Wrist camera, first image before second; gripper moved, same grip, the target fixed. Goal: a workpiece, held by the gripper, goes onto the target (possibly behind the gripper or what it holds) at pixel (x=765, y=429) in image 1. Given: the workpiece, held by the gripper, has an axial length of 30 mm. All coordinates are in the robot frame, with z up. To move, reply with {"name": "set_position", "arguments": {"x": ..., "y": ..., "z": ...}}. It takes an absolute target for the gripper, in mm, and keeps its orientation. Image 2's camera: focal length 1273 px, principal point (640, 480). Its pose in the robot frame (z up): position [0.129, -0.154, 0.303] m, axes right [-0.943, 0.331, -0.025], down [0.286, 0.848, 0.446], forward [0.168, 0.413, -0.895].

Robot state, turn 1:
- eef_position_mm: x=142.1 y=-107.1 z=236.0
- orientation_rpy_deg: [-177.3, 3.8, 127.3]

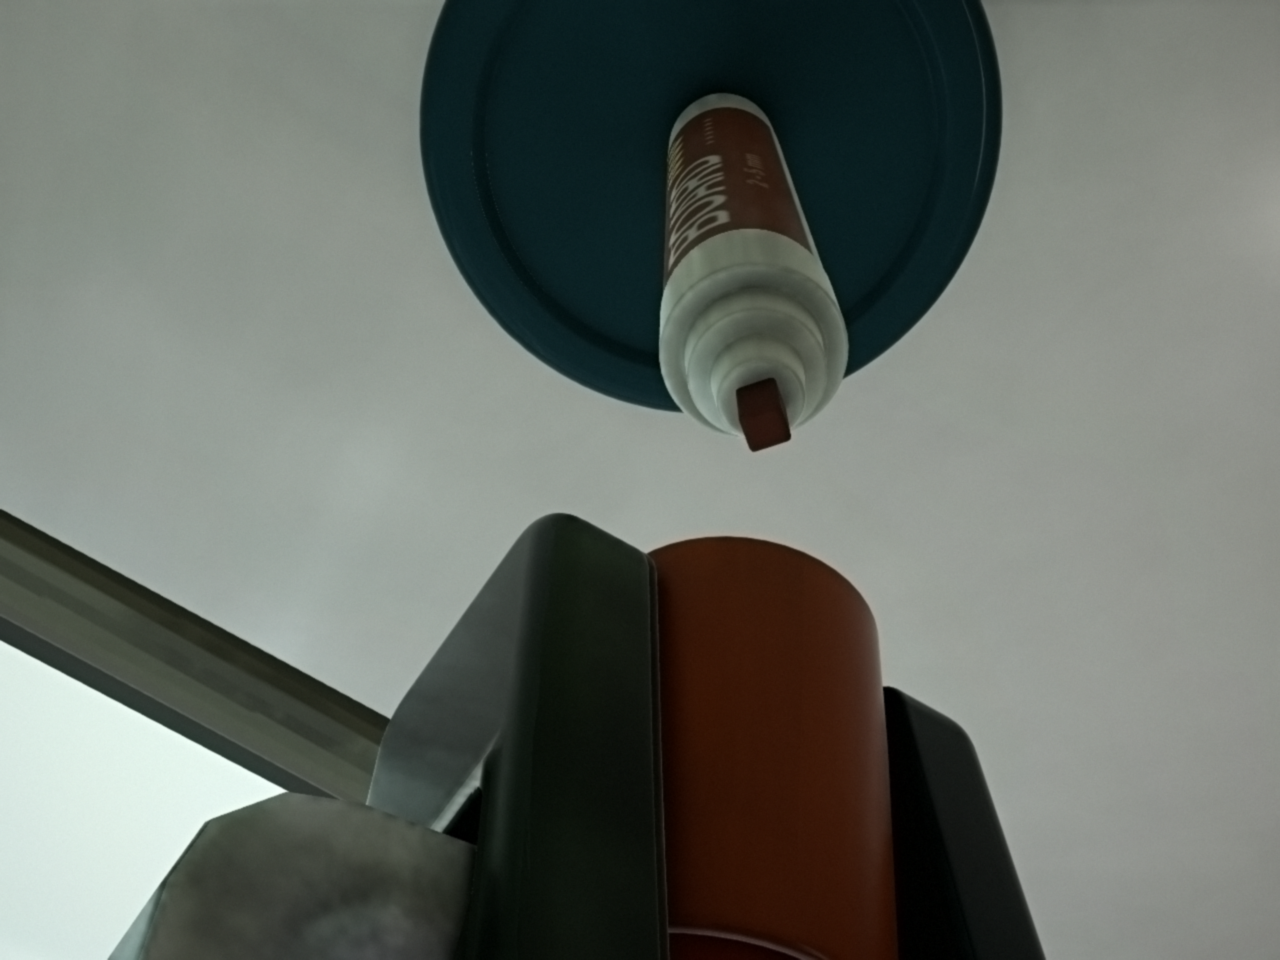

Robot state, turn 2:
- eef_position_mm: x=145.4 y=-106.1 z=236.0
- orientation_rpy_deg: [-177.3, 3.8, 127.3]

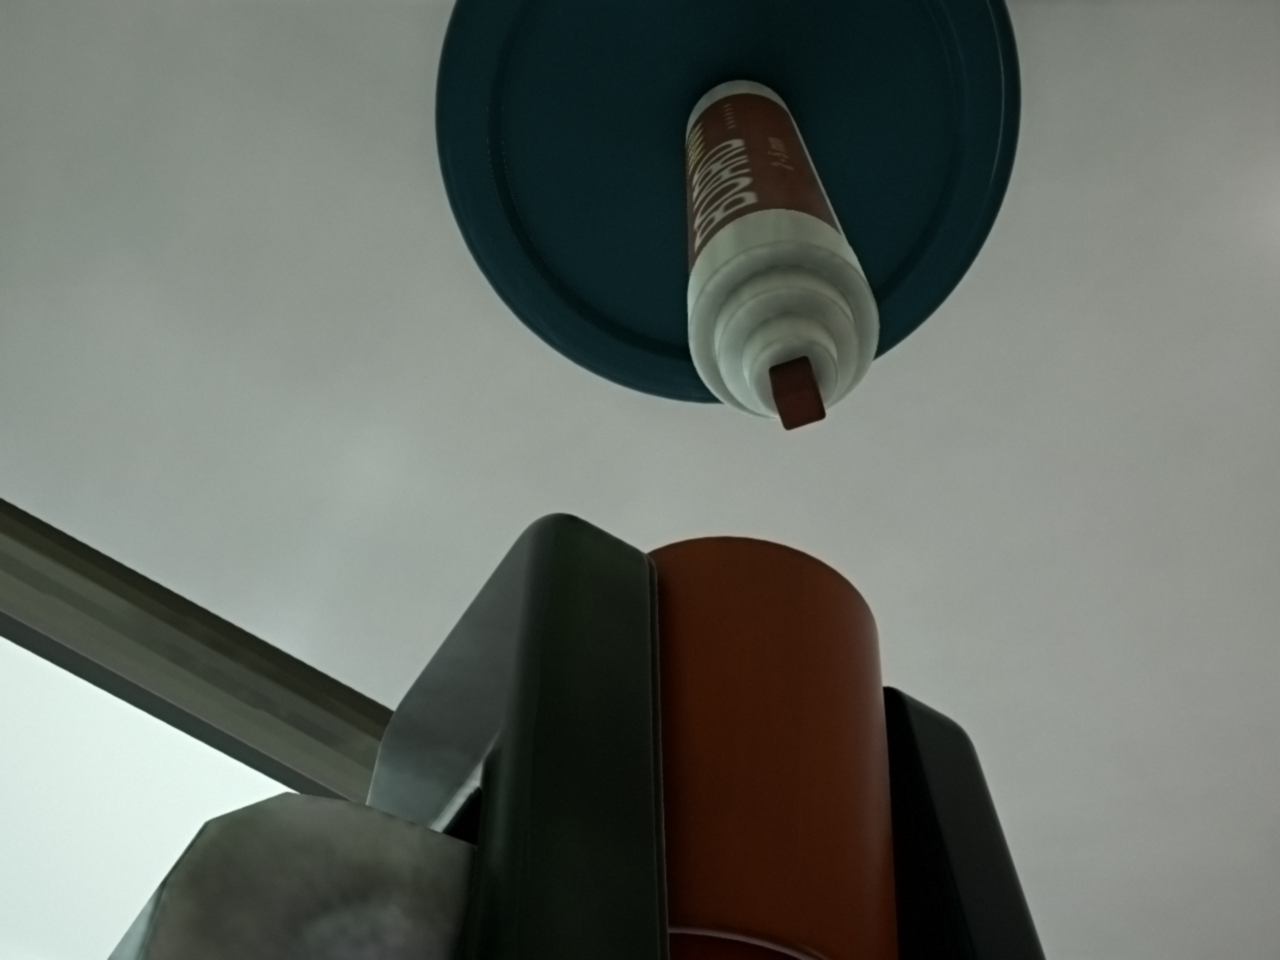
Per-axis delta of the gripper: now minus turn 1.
x=3.3 y=1.0 z=0.0
